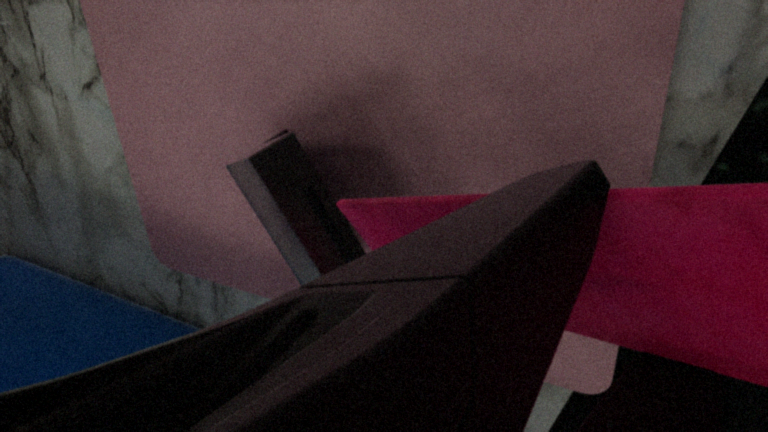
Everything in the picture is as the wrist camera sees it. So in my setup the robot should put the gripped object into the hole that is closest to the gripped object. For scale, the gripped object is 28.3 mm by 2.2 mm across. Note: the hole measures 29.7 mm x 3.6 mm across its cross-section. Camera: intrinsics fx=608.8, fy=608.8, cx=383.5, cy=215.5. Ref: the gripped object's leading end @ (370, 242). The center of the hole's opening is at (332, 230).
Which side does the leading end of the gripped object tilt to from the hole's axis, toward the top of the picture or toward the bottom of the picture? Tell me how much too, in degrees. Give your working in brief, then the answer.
Leading end at (370, 242)
50 mm back along its center line: (468, 256)
If it were straight, that would be at (467, 259)
The difference has a component of 3.4 px toward the top of the picture
At about 5.34 px/mm, that's 3.4 / 5.34 = 0.6 mm
Its back end leans asin(0.6 / 50) = 1° that way, so its leading end points toward the bottom of the picture
Final answer: Down, 1°

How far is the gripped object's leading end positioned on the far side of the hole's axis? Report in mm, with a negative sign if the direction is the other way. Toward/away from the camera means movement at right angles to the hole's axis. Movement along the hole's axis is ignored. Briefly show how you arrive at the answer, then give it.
Leading end at (370, 242), hole at (332, 230)
Gap along the axis ≈ 24.4 mm
Pushed straight in, it lands at (340, 237)
Its miss has a component of 9.5 px to the far side
Scale that way ≈ 3.18 px/mm
Offset = 9.5 / 3.18 = 3.0 mm
Final answer: 3.0

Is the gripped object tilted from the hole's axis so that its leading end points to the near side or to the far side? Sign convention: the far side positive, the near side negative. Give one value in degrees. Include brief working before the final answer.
If it were straight, the gripped object would be seen about 22° from end-on
It's seen about 22° from end-on
Its back end leans 22 - 22 = 0°
Final answer: 0

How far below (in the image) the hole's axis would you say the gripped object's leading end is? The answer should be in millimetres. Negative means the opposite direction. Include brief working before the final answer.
Leading end at (370, 242), hole at (332, 230)
Gap along the axis ≈ 24.4 mm
Pushed straight in, it lands at (340, 237)
Its miss has a component of 5.7 px toward the bottom of the picture
Scale that way ≈ 3.34 px/mm
Offset = 5.7 / 3.34 = 1.7 mm
Final answer: 1.7

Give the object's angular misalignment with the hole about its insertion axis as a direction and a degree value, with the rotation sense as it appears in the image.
anticlockwise 8 deg

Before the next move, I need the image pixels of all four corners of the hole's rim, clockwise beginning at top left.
(301, 190), (311, 184), (361, 267), (352, 274)

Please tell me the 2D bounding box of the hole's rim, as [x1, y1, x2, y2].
[301, 184, 361, 274]

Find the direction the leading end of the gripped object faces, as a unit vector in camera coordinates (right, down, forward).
[-0.39, -0.01, 0.92]
